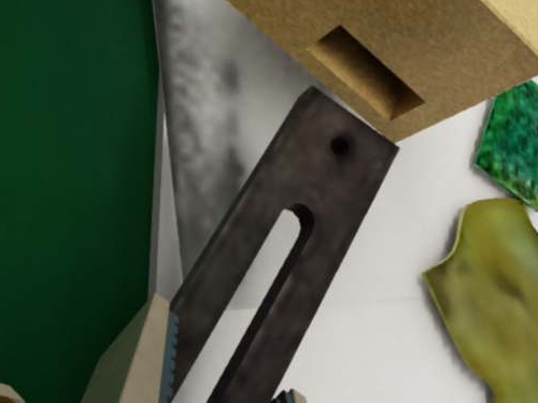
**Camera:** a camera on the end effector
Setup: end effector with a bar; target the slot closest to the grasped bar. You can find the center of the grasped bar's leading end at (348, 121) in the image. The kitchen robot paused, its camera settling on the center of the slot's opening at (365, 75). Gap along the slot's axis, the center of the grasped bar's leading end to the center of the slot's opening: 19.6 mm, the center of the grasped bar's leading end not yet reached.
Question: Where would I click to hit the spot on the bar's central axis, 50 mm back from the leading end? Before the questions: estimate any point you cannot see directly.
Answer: (260, 277)
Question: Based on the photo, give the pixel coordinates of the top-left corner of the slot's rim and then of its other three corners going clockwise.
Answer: (306, 49), (339, 24), (426, 102), (389, 121)
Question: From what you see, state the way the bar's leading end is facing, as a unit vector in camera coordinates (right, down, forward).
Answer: [0.49, -0.75, 0.43]
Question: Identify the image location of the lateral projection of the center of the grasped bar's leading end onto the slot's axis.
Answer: (347, 121)
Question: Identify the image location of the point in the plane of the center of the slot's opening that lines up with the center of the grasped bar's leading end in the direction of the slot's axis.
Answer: (367, 75)
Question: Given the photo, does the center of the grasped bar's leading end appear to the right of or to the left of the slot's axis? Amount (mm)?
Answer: 0 mm
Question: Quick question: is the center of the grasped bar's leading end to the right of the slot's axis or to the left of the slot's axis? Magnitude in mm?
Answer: 0 mm
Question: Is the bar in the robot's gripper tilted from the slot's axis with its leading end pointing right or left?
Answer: right
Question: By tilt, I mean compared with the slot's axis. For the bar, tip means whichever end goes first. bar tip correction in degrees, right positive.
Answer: -7
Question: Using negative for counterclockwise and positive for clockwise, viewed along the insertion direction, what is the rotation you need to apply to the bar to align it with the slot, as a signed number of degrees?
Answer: +10°
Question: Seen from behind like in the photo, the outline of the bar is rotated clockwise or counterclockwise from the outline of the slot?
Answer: counterclockwise
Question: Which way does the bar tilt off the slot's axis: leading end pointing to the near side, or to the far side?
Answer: near side
